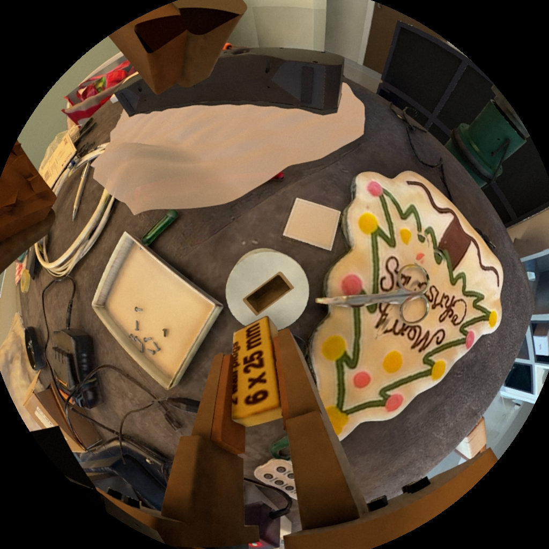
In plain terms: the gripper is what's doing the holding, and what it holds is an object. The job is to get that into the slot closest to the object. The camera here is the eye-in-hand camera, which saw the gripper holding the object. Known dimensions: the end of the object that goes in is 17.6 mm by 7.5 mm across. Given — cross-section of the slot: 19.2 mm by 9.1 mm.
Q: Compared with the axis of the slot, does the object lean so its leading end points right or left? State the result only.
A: right
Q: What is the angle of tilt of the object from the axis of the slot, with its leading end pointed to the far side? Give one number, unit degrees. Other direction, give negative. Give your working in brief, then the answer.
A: If it were straight, the object would be seen about 25° from end-on
It's seen about 40° from end-on
Its rear end leans 40 - 25 = 15° to the far side, so its leading end points to the near side
Answer: -15
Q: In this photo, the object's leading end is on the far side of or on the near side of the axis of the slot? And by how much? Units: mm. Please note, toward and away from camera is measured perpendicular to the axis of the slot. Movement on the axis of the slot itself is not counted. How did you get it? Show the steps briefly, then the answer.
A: Leading end at [254, 328], slot at [268, 293]
Gap along the axis ≈ 9.4 mm
Pushed straight in, it lands at [254, 319]
Its miss has a component of 23.7 px to the far side
Scale that way ≈ 2.03 px/mm
Offset = 23.7 / 2.03 = 11.7 mm
Answer: 11.7 mm to the far side
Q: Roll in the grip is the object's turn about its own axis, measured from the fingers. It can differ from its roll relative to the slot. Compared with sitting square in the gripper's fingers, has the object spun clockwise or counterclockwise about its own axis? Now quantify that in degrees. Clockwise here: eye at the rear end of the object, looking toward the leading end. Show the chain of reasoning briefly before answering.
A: Across its leading end, its midline runs from [238, 336] to [272, 319]
Square in the fingers, that would run from [237, 334] to [273, 320]
So it's rolled about 6° counterclockwise
Answer: 6° counterclockwise
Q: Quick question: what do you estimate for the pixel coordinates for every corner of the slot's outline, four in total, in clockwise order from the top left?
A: [245, 298], [279, 273], [290, 288], [257, 313]
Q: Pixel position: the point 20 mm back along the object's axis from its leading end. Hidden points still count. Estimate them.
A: [256, 363]
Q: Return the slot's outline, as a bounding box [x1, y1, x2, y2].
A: [245, 273, 290, 313]
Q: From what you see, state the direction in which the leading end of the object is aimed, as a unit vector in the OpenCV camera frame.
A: [-0.10, -0.42, 0.90]
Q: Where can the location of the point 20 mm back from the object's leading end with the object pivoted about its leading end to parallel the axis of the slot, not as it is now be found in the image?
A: [256, 352]
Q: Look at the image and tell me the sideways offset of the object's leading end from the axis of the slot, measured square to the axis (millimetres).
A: 14.2
